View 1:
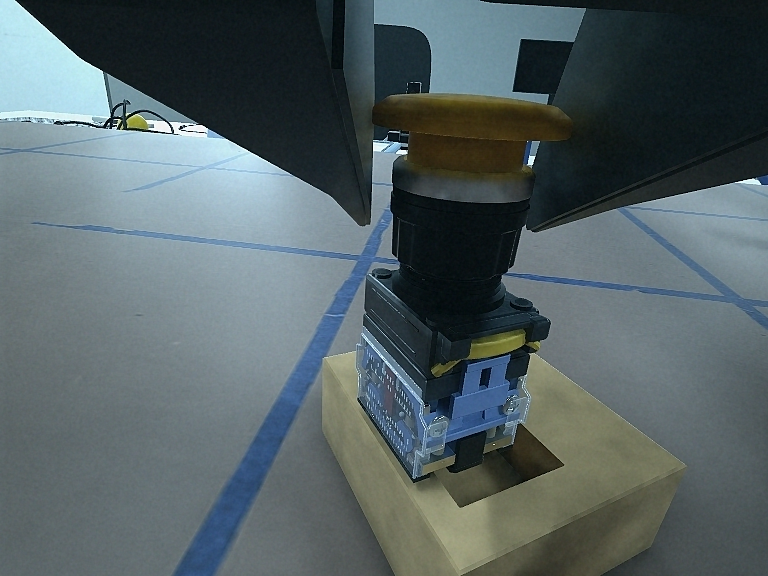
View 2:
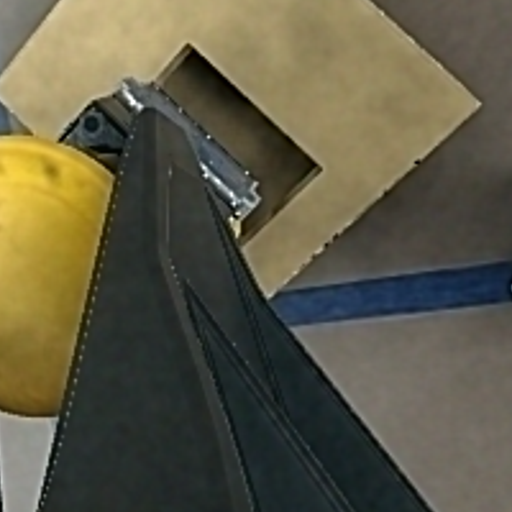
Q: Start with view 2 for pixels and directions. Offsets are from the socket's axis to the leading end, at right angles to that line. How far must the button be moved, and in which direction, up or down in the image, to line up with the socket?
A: 4.4 mm up
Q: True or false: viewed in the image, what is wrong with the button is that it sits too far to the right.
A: False
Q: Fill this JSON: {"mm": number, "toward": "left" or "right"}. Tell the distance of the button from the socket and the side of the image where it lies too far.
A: {"mm": 9.0, "toward": "left"}
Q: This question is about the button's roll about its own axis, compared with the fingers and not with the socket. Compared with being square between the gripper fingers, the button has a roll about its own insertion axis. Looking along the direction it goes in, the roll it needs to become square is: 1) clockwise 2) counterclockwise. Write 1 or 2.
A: 1
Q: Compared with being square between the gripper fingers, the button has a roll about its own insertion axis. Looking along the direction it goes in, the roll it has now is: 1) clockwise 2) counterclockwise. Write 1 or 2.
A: 2
